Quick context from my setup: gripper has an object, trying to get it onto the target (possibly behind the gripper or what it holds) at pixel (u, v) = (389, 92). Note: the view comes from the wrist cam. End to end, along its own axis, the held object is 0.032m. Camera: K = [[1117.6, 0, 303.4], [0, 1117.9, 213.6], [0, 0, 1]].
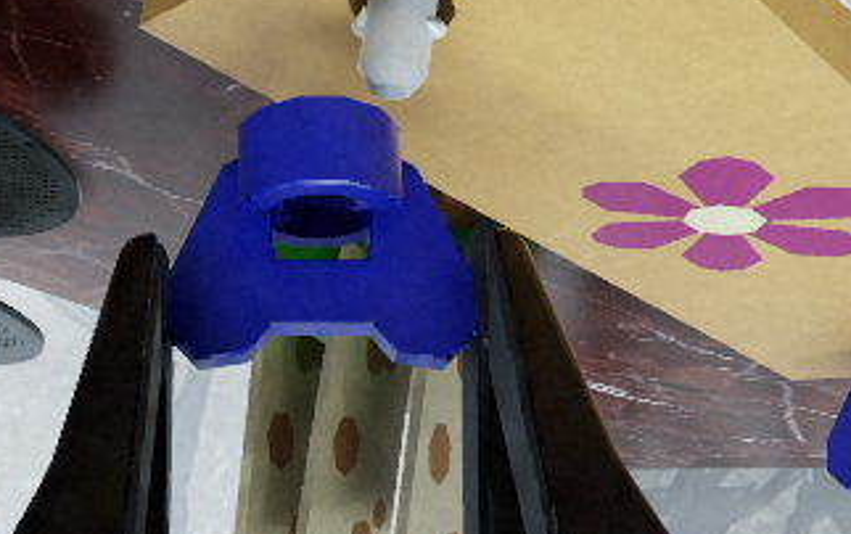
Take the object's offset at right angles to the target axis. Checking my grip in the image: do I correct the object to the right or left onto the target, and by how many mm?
Right, 8 mm

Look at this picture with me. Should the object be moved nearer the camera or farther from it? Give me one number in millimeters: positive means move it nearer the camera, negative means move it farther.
+4 mm

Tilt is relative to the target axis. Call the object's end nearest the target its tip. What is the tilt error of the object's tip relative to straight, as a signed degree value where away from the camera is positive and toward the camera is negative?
+3°

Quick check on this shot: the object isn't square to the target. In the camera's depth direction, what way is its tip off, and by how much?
Away from the camera, 3°

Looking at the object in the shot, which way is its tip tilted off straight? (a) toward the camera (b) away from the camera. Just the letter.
b

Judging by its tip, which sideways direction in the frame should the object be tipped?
Right

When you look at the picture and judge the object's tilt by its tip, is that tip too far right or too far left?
The tip is too far left.
